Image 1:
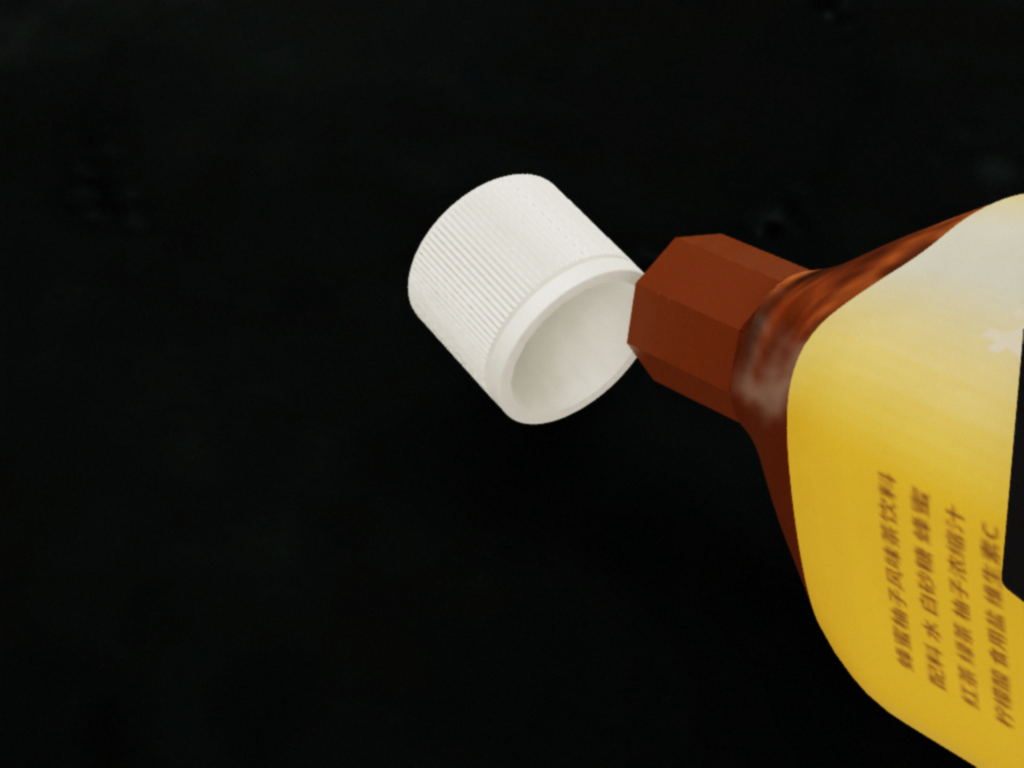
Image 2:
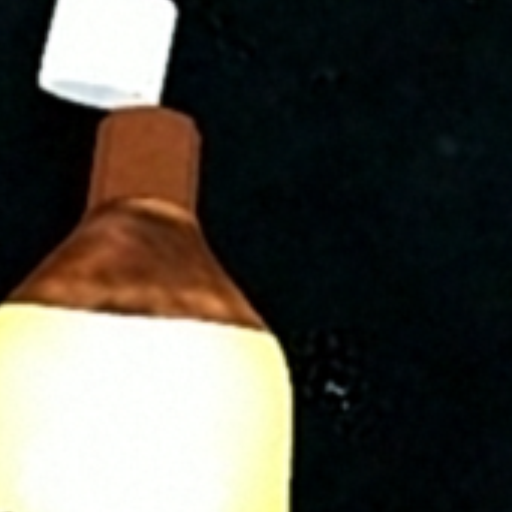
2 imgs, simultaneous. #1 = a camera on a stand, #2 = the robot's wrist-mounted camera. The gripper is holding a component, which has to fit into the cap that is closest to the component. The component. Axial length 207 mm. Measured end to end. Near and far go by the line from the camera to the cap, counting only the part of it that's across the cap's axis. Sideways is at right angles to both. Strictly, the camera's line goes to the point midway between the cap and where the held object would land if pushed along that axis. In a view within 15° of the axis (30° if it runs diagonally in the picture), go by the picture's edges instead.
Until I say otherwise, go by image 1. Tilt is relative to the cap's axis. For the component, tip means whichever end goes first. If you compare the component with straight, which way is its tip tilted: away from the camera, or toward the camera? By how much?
Away from the camera, 15 degrees

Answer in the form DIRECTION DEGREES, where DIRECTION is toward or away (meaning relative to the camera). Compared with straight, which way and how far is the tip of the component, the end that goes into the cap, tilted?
away 15

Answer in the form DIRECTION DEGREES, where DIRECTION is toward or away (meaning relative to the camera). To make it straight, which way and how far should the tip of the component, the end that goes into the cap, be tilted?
toward 15

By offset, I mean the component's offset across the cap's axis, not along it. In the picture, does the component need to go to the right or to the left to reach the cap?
It needs to go to the left.

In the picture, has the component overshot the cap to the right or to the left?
It has overshot to the right.

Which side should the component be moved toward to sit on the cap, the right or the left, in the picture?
left

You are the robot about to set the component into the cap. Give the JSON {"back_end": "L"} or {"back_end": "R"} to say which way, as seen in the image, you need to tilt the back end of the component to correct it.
{"back_end": "L"}

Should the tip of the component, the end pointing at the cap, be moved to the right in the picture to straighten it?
Yes

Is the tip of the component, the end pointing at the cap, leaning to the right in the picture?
No
